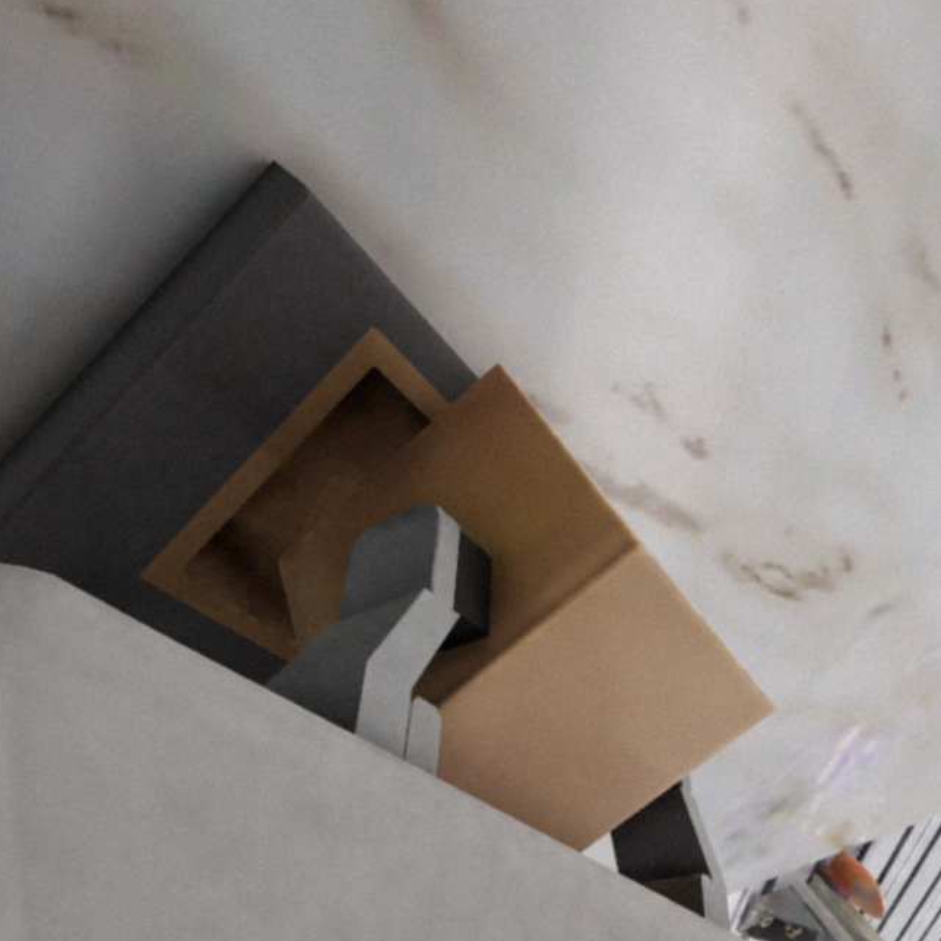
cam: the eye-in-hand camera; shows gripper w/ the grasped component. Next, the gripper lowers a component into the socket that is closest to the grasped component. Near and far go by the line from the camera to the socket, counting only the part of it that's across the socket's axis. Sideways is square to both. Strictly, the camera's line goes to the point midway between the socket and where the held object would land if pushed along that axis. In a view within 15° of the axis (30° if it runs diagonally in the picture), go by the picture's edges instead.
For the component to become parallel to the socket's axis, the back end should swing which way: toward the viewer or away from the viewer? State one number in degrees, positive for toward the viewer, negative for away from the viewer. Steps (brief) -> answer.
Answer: Leading end at x=473, y=547
50 mm back along its center line: x=554, y=704
If it were straight, that would be at x=574, y=685
The difference has a component of 6.4 px away from the viewer
At about 3.65 px/mm, that's 6.4 / 3.65 = 1.8 mm
Its back end leans asin(1.8 / 50) = 2° that way, so its leading end points toward the viewer
So: 2
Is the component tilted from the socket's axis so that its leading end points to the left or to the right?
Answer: Right
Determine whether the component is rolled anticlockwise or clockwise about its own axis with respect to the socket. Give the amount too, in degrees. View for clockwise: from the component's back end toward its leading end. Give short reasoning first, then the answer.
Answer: Across its leading end, its midline runs from x=374, y=630 to x=577, y=459
Matched to the socket, that would run from x=376, y=631 to x=576, y=458
So it's rolled about 1° clockwise
So: Clockwise, 1 deg
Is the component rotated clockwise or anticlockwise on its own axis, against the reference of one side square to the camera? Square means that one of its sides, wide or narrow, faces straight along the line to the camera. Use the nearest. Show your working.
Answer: Across its leading end, its midline runs from x=374, y=630 to x=577, y=459
Square to the camera, that would run from x=352, y=608 to x=592, y=486
So it's rolled about 16° anticlockwise
So: Anticlockwise
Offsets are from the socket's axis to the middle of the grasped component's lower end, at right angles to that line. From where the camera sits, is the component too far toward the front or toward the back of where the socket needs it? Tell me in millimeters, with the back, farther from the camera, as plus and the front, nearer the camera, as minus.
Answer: -1.0 mm
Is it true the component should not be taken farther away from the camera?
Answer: No
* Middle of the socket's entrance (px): x=375, y=549
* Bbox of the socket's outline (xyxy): [174, 365, 541, 689]
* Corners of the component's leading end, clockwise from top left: x=272, y=560, x=497, y=361, x=640, y=536, x=455, y=685
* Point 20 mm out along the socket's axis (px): x=400, y=593
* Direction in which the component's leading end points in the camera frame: [-0.36, -0.63, 0.69]
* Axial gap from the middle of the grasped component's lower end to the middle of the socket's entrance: 20.9 mm
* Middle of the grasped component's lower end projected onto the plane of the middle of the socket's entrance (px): x=442, y=504
